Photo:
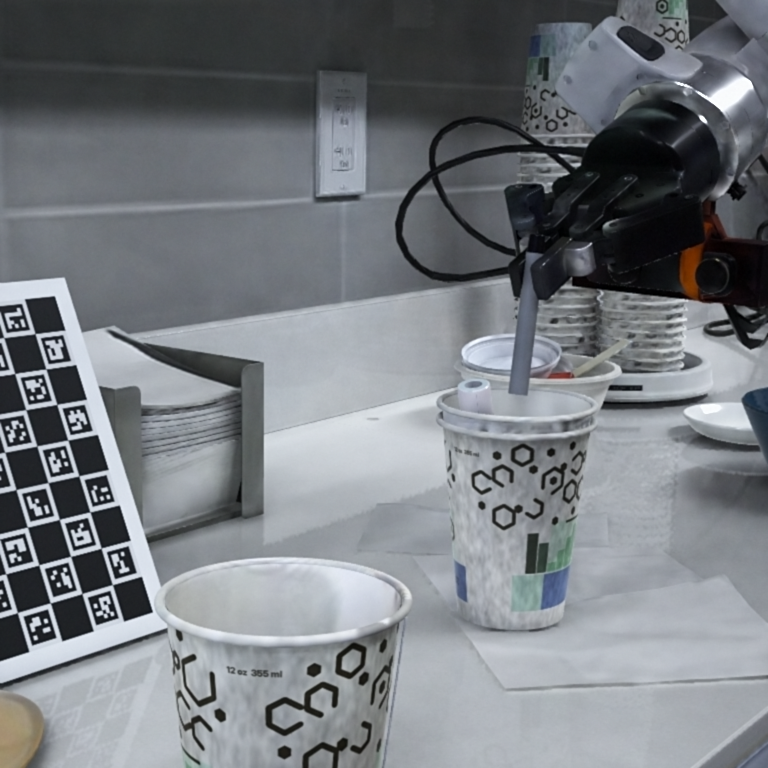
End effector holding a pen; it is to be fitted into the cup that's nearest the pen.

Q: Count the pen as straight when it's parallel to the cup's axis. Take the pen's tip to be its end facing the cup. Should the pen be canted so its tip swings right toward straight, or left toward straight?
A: Right

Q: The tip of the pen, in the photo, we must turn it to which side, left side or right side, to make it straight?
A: right

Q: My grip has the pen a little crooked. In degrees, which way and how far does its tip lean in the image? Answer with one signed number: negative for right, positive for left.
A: 5°

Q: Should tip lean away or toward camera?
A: away
